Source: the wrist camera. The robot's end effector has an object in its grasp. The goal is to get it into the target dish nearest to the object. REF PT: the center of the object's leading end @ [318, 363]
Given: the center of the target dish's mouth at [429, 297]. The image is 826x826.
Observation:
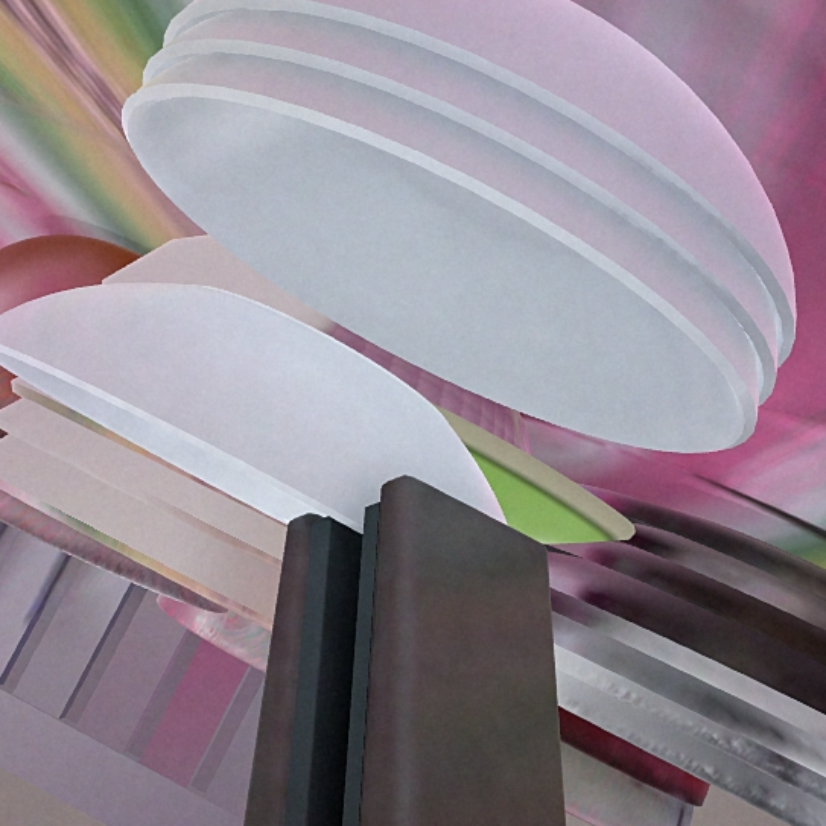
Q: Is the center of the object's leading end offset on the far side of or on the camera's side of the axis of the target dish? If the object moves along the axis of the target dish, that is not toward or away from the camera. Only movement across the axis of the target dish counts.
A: Far side

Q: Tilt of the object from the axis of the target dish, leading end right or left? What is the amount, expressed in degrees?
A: Right, 0.7°

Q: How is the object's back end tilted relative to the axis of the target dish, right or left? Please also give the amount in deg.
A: Left, 0.7°

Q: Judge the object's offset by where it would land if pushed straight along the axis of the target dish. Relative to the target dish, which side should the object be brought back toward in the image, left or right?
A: Right

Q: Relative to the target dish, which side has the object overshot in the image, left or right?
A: Left

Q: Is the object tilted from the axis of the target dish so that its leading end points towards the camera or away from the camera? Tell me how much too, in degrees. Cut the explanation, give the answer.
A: Away, 1.1°
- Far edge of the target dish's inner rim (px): [392, 349]
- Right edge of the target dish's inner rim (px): [707, 444]
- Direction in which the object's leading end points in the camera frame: [0.46, -0.88, 0.14]
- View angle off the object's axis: 79.9°

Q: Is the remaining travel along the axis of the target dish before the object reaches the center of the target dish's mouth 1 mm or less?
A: No
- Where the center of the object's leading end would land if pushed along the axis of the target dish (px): [350, 303]
